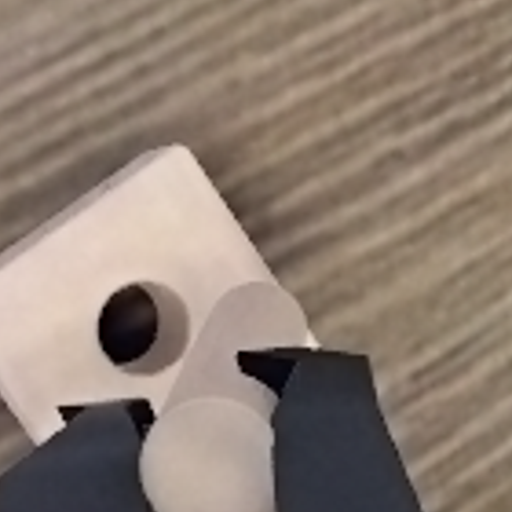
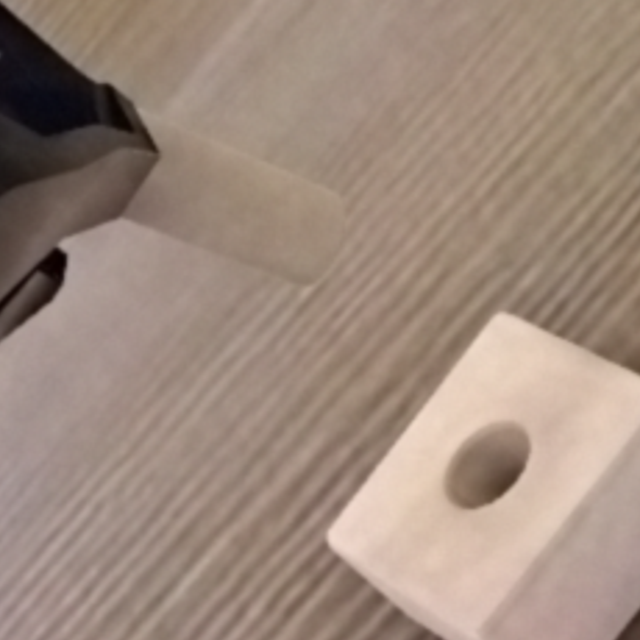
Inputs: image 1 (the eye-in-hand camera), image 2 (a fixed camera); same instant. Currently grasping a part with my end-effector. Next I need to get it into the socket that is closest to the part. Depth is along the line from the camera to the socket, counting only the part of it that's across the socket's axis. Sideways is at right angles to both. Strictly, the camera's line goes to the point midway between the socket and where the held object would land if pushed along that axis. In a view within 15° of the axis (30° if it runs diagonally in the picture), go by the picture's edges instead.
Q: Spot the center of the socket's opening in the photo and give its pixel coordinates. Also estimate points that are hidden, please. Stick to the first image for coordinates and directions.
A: [144, 328]

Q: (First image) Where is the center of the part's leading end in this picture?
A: [257, 331]

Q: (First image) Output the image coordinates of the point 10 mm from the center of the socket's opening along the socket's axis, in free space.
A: [164, 333]

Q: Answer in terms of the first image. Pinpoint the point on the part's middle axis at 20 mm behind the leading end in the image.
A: [240, 372]

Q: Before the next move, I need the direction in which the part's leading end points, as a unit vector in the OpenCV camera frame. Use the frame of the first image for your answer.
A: [0.02, -0.03, 1.00]

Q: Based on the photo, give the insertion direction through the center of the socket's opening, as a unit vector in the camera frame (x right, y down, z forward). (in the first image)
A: [-0.31, 0.07, 0.95]

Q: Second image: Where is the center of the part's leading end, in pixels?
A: [317, 240]

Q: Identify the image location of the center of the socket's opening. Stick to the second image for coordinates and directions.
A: [484, 462]

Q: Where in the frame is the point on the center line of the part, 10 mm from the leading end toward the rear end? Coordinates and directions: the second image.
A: [223, 201]

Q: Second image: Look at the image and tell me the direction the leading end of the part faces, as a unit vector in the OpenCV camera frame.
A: [0.81, 0.21, 0.56]

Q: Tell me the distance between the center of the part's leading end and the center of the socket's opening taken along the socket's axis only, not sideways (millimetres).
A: 32.0

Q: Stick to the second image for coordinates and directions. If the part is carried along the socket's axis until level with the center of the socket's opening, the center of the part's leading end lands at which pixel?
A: [513, 437]

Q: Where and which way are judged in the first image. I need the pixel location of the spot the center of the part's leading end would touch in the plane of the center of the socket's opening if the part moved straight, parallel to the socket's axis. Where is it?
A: [177, 316]

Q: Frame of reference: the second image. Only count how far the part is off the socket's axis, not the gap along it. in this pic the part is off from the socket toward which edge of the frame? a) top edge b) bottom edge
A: a

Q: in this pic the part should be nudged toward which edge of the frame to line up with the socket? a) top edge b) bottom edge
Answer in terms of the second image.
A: b
